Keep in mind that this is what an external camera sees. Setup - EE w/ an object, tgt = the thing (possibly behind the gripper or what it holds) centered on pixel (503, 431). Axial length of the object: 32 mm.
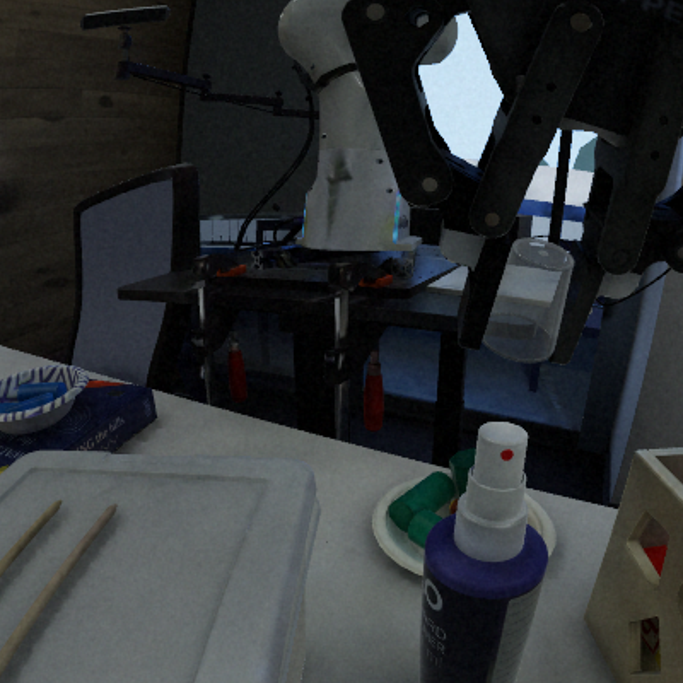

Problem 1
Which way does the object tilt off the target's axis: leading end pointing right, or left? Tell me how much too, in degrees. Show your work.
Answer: Leading end at (516, 337)
30 mm back along its center line: (542, 256)
If it were straight, that would be at (527, 245)
The difference has a component of 15.3 px right
At about 3.34 px/mm, that's 15.3 / 3.34 = 4.6 mm
Its tail end leans asin(4.6 / 30) = 9° that way, so its leading end points left
Answer: left, 9 degrees
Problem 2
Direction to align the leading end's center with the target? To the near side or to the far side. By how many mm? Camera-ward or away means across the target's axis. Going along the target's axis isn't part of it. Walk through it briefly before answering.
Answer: Leading end at (516, 337), target at (503, 431)
Gap along the axis ≈ 34.4 mm
Pushed straight on, it lands at (503, 432)
Its miss has a component of 0.6 px to the near side
Scale that way ≈ 1.26 px/mm
Offset = 0.6 / 1.26 = 0.5 mm
Answer: far side, 0.5 mm
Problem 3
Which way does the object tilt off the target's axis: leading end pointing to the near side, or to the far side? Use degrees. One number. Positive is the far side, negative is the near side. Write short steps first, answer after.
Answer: If it were straight, the object would be seen about 75° from end-on
It's seen about 56° from end-on
Its tail end leans 75 - 56 = 19° to the near side, so its leading end points to the far side
Answer: +19
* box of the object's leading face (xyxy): [477, 314, 554, 363]
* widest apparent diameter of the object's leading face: 80 px
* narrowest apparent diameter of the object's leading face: 44 px
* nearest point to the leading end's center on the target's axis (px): (516, 337)
